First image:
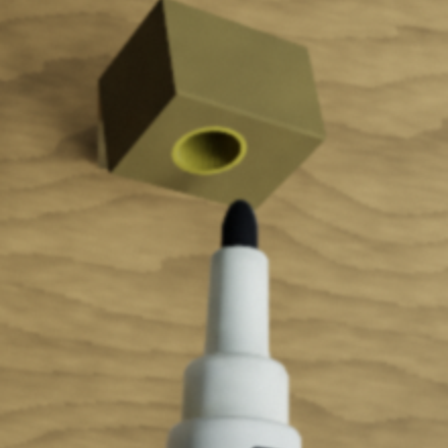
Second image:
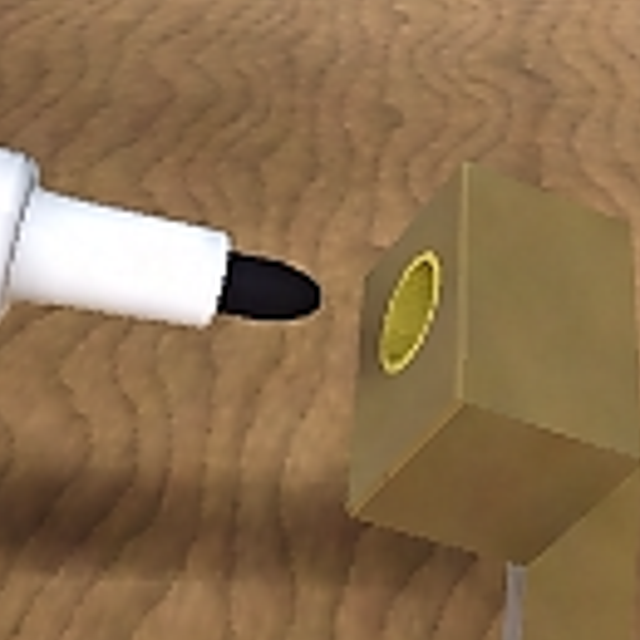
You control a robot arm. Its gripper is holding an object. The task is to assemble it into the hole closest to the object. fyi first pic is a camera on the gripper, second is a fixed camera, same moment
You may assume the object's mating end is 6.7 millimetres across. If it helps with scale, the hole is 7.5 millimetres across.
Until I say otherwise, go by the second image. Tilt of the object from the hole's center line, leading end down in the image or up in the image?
Up

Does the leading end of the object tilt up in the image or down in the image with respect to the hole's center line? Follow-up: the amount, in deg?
8 degrees up

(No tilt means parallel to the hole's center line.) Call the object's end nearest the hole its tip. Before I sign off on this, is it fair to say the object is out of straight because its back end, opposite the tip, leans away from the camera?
Yes

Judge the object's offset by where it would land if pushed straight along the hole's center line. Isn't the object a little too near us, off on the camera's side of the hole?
Yes

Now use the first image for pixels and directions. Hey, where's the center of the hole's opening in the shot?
[209, 151]

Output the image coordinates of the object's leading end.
[240, 200]

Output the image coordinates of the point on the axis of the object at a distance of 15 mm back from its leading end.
[237, 323]

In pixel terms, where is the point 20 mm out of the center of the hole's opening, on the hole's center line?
[231, 294]

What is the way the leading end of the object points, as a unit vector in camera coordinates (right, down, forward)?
[0.02, -0.94, 0.34]

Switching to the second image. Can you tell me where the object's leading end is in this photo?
[321, 300]

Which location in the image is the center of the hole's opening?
[409, 311]

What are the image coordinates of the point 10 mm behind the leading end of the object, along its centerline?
[174, 272]

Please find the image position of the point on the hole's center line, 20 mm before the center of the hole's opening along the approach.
[142, 221]

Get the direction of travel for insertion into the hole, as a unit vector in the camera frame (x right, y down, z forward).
[0.84, 0.36, 0.40]

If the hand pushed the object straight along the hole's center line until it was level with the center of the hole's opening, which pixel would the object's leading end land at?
[415, 332]

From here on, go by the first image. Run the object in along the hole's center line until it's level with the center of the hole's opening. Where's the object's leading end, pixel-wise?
[232, 150]

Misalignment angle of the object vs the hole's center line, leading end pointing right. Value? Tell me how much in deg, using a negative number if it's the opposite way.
10

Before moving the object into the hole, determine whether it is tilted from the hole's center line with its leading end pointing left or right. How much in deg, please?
10 degrees right

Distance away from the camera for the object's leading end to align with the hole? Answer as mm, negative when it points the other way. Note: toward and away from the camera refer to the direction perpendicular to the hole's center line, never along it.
-0.7

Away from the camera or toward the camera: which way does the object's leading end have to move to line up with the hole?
Toward

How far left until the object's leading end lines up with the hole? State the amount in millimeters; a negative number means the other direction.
2.7
